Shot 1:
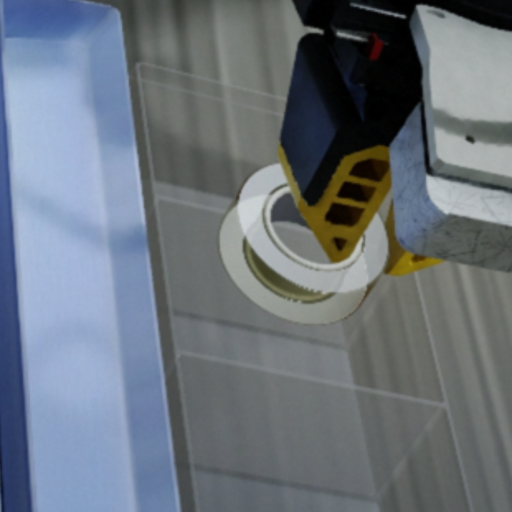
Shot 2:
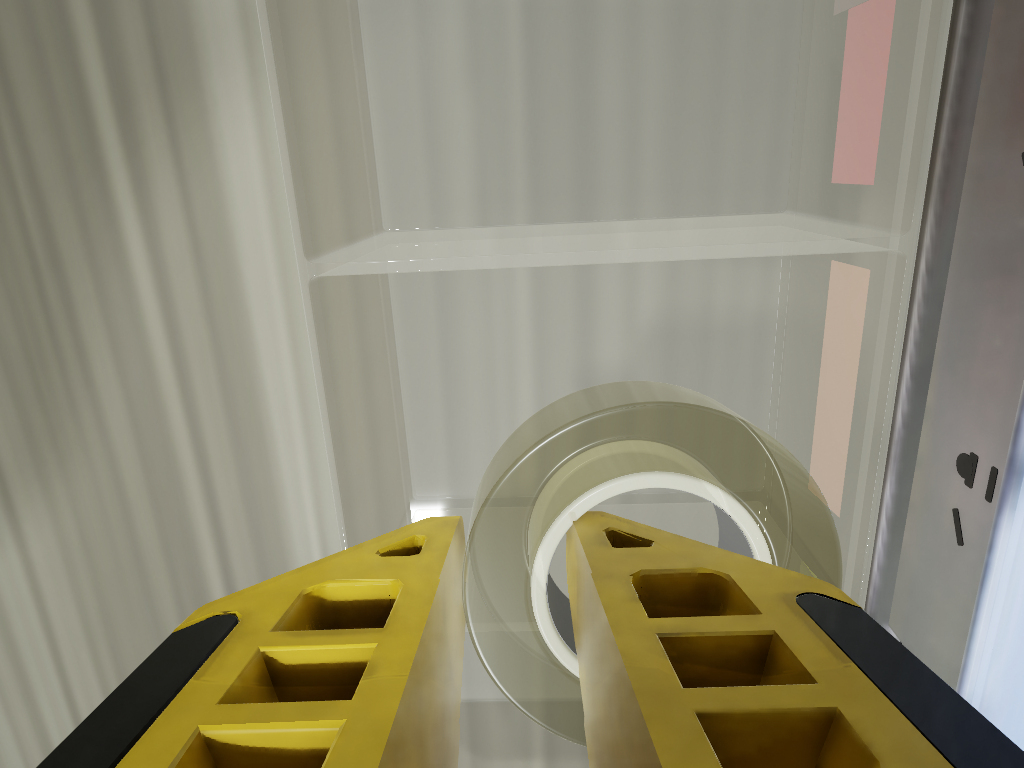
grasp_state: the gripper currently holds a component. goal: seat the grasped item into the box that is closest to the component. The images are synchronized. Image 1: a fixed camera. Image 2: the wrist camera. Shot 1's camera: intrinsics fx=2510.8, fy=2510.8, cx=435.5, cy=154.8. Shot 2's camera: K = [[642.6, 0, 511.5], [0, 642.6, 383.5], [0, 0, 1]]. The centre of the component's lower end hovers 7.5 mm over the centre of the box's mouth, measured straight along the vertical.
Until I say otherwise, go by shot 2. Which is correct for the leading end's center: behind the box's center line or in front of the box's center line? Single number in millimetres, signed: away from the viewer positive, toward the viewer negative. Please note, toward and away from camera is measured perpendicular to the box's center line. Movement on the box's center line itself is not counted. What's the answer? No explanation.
11.4
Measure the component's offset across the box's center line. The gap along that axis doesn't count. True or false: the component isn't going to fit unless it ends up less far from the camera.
True
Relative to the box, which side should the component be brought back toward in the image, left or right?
Left
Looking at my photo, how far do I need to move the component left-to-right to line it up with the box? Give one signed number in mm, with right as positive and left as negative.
-1.9 mm
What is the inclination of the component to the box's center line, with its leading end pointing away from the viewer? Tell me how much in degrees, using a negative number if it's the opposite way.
7
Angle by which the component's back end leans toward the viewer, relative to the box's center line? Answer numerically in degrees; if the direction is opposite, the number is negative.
7
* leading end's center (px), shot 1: [293, 258]
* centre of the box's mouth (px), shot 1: [300, 300]
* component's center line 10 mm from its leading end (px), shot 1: [305, 240]
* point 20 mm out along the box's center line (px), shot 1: [325, 258]
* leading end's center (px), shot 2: [629, 538]
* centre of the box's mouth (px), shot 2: [600, 460]
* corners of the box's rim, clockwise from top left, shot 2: [305, 275], [909, 248], [857, 619], [358, 626]
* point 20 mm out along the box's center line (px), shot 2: [613, 520]
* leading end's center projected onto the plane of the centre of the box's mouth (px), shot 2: [624, 515]
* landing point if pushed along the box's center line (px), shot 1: [284, 274]
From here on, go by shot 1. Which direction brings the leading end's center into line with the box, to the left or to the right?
right
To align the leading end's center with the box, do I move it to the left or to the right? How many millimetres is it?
right, 8.8 mm
